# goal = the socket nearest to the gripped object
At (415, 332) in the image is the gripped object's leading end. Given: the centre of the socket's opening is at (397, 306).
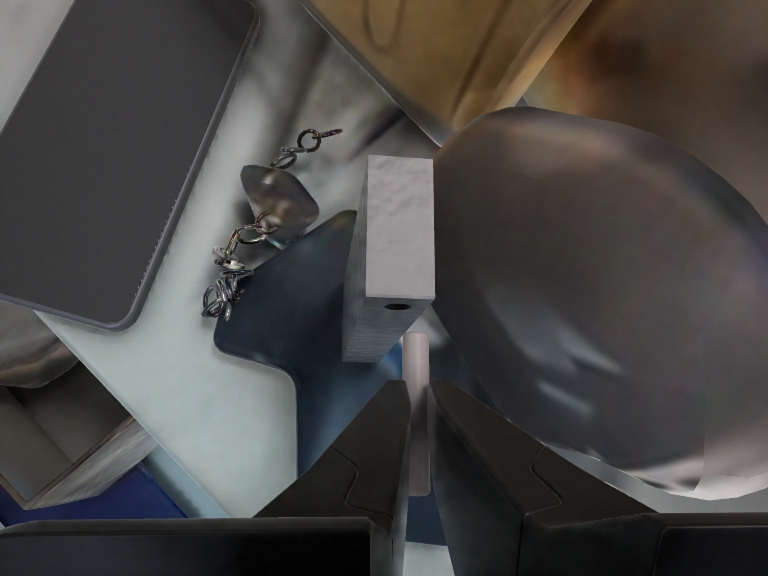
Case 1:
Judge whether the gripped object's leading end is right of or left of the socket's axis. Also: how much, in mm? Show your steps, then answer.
Leading end at (415, 332), socket at (397, 306)
Gap along the axis ≈ 6.2 mm
Pushed straight in, it lands at (415, 304)
Its miss has a component of 17.7 px right
Scale that way ≈ 4.57 px/mm
Offset = 17.7 / 4.57 = 3.9 mm
Final answer: 3.9 mm right
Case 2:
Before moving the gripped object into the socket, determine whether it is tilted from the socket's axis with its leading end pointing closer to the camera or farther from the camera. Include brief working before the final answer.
If it were straight, the gripped object would be seen about 79° from end-on
It's seen about 84° from end-on
Its rear end leans 84 - 79 = 5° farther from the camera, so its leading end points closer to the camera
Final answer: Closer
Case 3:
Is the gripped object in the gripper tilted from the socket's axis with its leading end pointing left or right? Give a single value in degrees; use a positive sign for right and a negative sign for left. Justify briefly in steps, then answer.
Leading end at (415, 332)
30 mm back along its center line: (416, 479)
If it were straight, that would be at (416, 481)
The difference has a component of 0.1 px left
At about 4.99 px/mm, that's 0.1 / 4.99 = 0.0 mm
Its rear end leans asin(0.0 / 30) = 0° that way
Final answer: 0
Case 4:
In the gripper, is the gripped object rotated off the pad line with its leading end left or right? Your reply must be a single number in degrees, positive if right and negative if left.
1
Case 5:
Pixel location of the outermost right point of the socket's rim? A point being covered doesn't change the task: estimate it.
(411, 306)
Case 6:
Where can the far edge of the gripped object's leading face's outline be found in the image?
(415, 333)
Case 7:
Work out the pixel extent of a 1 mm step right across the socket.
4.5
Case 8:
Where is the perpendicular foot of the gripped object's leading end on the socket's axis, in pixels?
(397, 334)
